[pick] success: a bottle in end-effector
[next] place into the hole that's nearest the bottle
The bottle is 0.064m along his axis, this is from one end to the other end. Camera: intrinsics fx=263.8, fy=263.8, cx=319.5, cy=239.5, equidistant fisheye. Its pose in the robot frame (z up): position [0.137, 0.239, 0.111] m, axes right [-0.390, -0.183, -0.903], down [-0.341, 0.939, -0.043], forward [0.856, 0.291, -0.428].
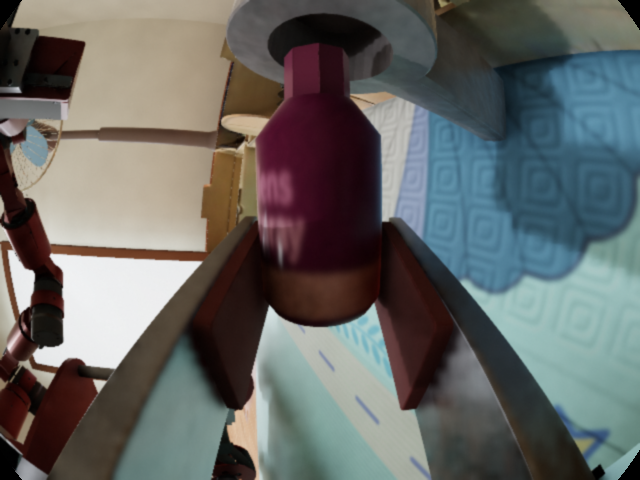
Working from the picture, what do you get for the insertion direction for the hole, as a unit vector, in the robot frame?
[0.18, -0.98, 0.00]
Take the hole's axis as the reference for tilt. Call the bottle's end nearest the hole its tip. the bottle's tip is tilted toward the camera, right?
yes
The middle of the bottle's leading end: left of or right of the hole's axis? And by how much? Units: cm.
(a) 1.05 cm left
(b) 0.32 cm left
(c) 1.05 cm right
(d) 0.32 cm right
b
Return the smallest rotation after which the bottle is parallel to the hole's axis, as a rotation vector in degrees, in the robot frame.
[10, 2, 3]
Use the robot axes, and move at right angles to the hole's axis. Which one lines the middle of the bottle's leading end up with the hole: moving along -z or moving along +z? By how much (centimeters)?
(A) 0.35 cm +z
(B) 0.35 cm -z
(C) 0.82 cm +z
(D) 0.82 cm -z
B
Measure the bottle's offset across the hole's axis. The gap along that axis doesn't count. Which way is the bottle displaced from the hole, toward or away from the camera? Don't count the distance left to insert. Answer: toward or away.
toward
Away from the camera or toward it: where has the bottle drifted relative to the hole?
Toward it
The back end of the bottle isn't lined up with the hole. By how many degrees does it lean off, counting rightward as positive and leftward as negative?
+8.0°
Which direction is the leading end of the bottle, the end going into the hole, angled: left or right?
left
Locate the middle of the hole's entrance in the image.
(329, 53)
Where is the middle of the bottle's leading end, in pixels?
(316, 56)
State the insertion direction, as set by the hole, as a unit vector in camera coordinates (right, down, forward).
[0.11, -0.99, -0.13]
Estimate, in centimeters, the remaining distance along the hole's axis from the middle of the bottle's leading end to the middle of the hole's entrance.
0.24 cm
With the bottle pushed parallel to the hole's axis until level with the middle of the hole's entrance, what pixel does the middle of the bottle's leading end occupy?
(317, 49)
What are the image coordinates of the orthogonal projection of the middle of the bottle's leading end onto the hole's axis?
(328, 60)
